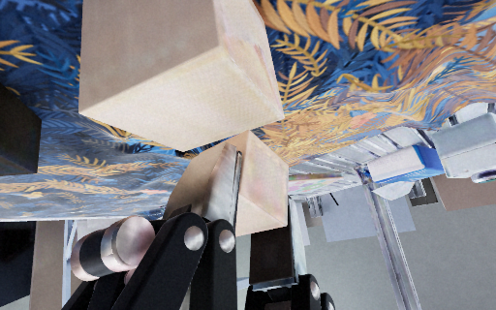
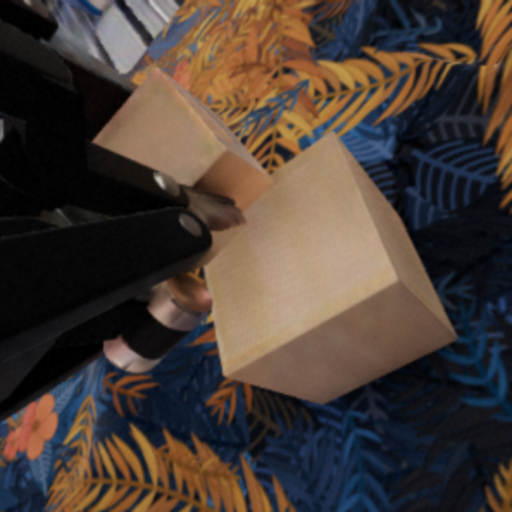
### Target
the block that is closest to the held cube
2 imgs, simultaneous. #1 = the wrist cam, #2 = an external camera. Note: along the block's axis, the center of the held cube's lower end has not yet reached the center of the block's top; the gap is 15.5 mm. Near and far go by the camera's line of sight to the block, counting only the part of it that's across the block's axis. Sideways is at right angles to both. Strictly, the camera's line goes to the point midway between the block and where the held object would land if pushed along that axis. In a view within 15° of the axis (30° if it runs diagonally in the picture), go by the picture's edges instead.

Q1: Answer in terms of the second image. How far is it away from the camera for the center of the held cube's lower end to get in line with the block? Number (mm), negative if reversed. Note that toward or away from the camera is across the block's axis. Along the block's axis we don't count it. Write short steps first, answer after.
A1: The second image: leading end at (212, 182), block at (279, 248)
The first image: leading end at (244, 159), block at (195, 116)
Let g be the gap along the axis, d the offset away from the second image's camera, and s the offset downward in the second image
s ≈ -3.9 mm
In the second image it looks 28.6 mm out along the axis: 0.71 g + 0.71 d + 0.01 s = 28.6
In the first image it looks 19.9 mm across the axis (right is positive): 0.87 d + 0.49 s = 19.9
Solving: g = 15.3 mm, d = 25.1 mm
Final answer: -25.1
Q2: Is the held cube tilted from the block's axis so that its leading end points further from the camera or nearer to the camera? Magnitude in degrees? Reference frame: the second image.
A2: further, 24°
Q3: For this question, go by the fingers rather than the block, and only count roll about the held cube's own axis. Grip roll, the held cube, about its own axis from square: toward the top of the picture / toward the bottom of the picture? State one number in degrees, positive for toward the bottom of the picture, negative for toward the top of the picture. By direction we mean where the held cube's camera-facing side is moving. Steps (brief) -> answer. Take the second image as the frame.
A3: Across its leading end, its midline runs from (180, 215) to (245, 146)
Square in the fingers, that would run from (178, 214) to (246, 148)
So it's rolled about 2° toward the top of the picture
Final answer: -2
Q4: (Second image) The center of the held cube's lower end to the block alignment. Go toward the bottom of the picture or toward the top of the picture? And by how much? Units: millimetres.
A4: down, 3.9 mm
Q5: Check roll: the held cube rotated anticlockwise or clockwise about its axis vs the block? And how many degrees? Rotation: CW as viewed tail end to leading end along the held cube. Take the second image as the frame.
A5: anticlockwise, 14°
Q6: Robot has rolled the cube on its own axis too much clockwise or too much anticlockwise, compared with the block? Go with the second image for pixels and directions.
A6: anticlockwise
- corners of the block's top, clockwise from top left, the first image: (76, 113), (220, 45), (285, 119), (182, 152)
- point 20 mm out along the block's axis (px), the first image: (200, 162)
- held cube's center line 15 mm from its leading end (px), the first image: (240, 187)
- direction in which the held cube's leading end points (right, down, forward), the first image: [0.11, -0.79, 0.61]
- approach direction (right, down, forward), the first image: [-0.15, -0.94, 0.31]
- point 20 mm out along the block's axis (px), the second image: (236, 217)
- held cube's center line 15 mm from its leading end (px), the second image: (184, 168)
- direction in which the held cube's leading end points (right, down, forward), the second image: [0.27, -0.01, 0.96]
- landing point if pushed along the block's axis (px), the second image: (244, 206)
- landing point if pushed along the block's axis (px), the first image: (239, 128)
